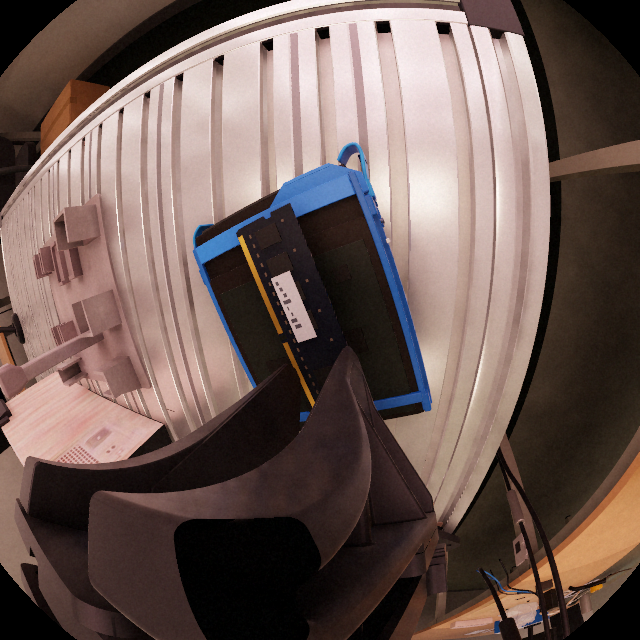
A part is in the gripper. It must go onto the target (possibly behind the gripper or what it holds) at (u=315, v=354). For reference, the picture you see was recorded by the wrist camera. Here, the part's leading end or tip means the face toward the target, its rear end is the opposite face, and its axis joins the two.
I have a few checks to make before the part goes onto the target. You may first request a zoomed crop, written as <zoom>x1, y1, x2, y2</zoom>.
<zoom>150, 80, 530, 460</zoom>
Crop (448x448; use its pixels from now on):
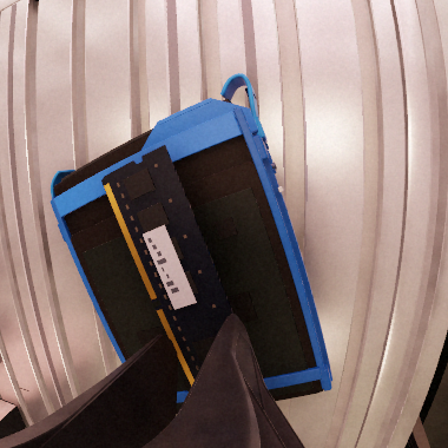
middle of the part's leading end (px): x=197, y=315
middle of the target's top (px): x=195, y=323
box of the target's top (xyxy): [73, 182, 324, 413]
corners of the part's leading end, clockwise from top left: x=103, y=178, x=166, y=145, x=279, y=430, x=220, y=440
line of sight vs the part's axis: 26.5°
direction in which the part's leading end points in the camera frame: [0.23, -0.28, 0.93]
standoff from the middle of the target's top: 1.9 cm
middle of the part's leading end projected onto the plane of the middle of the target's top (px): x=208, y=297
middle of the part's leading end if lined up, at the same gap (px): x=183, y=343
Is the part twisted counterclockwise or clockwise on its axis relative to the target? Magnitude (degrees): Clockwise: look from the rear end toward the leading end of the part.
counterclockwise, 2.0°
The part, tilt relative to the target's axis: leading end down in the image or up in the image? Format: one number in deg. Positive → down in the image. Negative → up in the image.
+3.2
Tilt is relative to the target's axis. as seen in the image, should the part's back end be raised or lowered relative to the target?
it should be lowered.
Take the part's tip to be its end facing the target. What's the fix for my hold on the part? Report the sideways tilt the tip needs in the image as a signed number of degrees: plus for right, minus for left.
1.6°
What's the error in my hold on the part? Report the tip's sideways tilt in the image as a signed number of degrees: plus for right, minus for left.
-1.6°
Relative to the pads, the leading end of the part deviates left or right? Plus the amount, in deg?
Unclear from this view: somewhere between 15.0° left and 17.0° right. A closer look or another angle would help.
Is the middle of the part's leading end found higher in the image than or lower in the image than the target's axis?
higher
